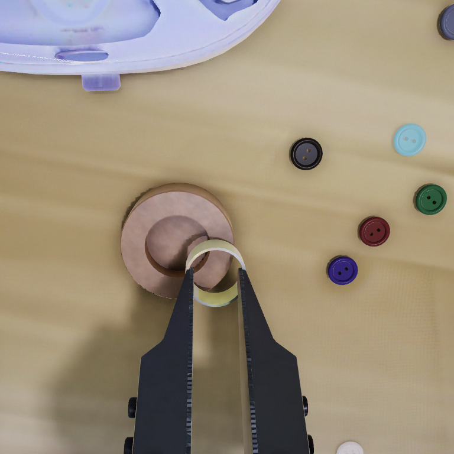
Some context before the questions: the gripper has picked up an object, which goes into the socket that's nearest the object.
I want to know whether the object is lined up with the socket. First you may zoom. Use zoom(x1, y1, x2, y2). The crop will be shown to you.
zoom(60, 160, 290, 390)
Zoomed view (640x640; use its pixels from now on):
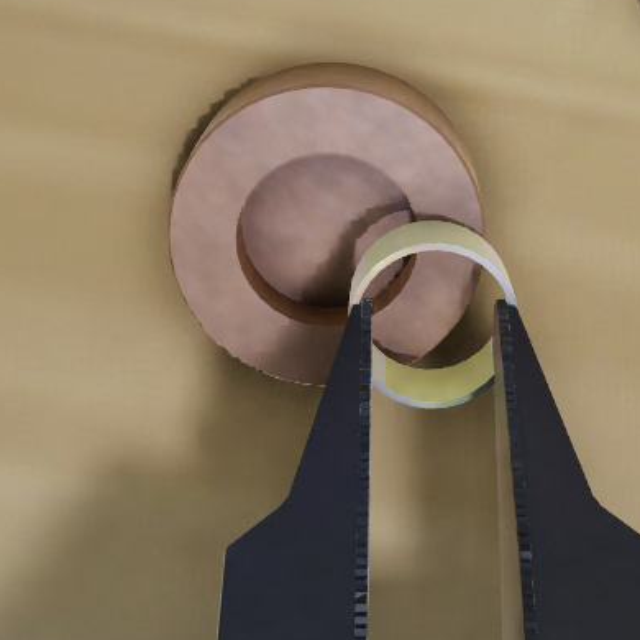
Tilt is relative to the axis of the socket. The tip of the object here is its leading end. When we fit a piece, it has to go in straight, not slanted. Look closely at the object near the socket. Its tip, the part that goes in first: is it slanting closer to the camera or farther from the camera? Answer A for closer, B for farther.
B
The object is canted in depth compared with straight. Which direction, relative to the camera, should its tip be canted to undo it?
Toward the camera
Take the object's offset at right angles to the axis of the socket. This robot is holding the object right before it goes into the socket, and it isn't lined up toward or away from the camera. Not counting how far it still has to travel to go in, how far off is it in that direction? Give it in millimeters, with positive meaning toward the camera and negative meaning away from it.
-6 mm
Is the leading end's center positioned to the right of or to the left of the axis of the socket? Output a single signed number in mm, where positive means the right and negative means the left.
13
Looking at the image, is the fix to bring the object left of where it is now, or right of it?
The fix is to bring it left.
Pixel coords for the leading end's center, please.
(430, 299)
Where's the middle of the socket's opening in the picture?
(327, 241)
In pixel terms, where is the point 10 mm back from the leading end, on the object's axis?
(433, 324)
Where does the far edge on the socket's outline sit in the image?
(324, 326)
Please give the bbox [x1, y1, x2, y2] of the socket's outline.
[235, 152, 418, 326]
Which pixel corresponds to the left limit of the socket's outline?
(235, 237)
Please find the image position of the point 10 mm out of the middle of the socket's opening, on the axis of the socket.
(323, 268)
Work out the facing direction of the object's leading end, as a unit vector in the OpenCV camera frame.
[-0.06, -0.21, 0.98]
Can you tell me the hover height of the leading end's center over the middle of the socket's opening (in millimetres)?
3 mm
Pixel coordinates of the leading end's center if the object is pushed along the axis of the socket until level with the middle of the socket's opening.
(430, 289)
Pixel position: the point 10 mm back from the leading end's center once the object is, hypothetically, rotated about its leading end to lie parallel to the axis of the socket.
(432, 330)
